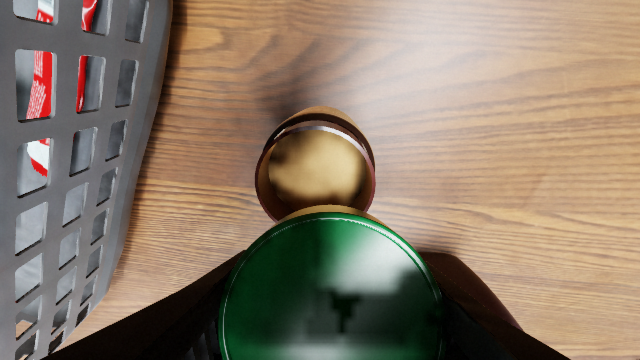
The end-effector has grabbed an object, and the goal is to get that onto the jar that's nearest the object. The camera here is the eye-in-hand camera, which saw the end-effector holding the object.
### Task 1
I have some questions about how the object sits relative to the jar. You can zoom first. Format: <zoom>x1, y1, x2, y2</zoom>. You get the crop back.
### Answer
<zoom>150, 30, 480, 360</zoom>
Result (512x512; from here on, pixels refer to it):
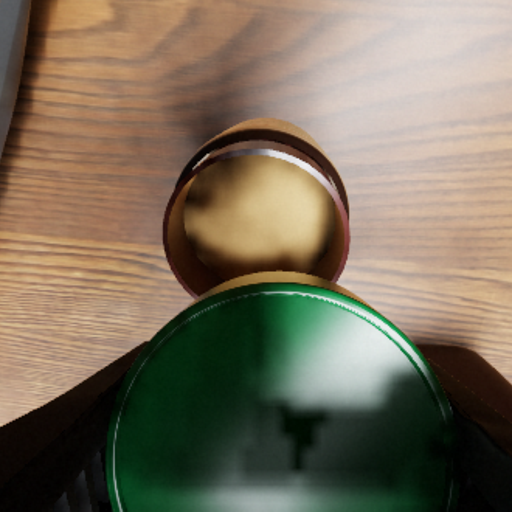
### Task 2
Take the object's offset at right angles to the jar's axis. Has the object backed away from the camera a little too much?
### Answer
Yes
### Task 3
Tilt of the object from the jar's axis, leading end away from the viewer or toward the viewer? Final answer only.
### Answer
Away
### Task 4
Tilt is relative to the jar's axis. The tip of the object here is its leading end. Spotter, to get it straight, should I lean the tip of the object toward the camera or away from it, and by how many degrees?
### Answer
Toward the camera, 23.5°
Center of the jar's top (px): [255, 243]
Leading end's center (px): [279, 409]
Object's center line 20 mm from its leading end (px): [279, 460]
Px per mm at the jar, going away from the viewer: 2.9
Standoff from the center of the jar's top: 37.6 mm
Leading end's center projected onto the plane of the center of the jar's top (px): [280, 317]
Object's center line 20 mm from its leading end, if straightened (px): [278, 497]
